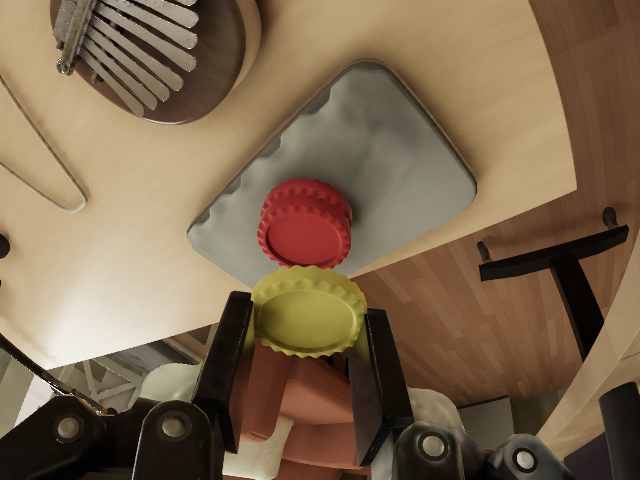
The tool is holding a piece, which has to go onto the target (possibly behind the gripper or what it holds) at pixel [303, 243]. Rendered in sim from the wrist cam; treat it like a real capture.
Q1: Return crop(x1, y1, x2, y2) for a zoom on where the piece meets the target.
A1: crop(250, 150, 500, 400)
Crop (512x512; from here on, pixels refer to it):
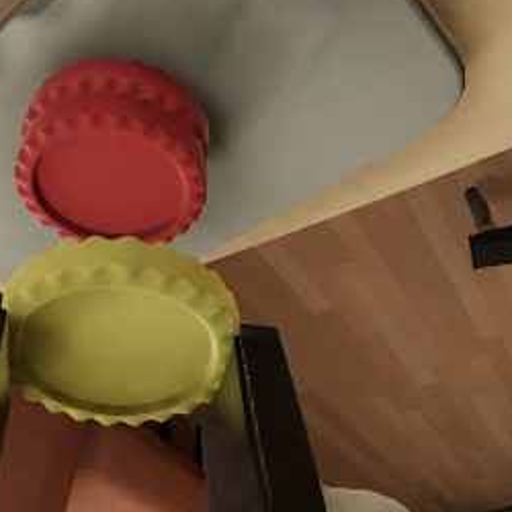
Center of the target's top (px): [108, 191]
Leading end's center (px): [118, 324]
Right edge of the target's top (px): [205, 208]
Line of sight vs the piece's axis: 49°
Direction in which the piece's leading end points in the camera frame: [0.02, -0.60, 0.80]
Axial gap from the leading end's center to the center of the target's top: 27.5 mm
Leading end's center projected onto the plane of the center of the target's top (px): [139, 178]
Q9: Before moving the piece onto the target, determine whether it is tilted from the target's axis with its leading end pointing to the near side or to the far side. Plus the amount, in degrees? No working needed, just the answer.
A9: 9° to the far side
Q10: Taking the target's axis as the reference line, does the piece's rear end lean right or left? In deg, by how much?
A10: 4° right
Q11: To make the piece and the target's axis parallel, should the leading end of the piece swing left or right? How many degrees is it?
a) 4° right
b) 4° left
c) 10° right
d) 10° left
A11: a
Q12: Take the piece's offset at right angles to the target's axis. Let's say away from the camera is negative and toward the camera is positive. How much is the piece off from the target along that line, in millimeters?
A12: +4.2 mm
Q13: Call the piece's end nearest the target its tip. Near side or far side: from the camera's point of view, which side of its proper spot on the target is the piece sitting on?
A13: Near side
